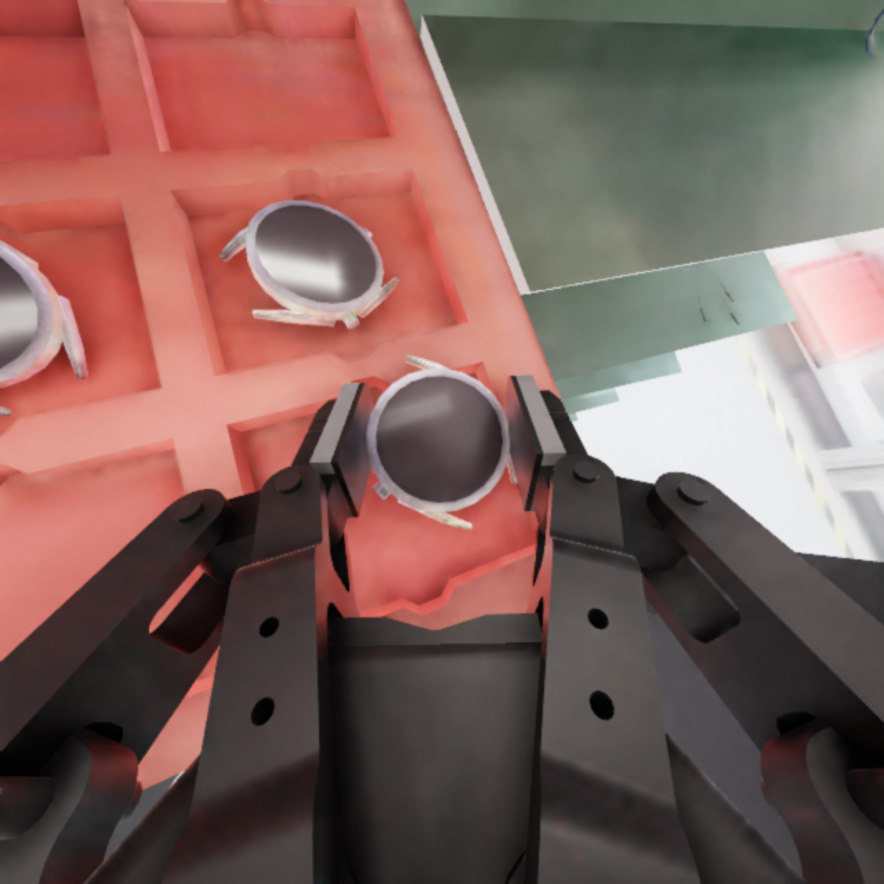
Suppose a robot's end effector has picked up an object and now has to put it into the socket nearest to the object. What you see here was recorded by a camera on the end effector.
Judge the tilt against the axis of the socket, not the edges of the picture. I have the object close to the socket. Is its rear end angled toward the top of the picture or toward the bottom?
Bottom
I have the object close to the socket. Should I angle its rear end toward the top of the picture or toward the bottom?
Top
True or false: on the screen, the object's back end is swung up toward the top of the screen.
False
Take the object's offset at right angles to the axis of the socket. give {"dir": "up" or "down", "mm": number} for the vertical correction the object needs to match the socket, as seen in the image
{"dir": "down", "mm": 16.2}
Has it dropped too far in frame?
No
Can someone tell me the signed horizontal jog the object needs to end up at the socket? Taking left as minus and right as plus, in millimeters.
-13.2 mm
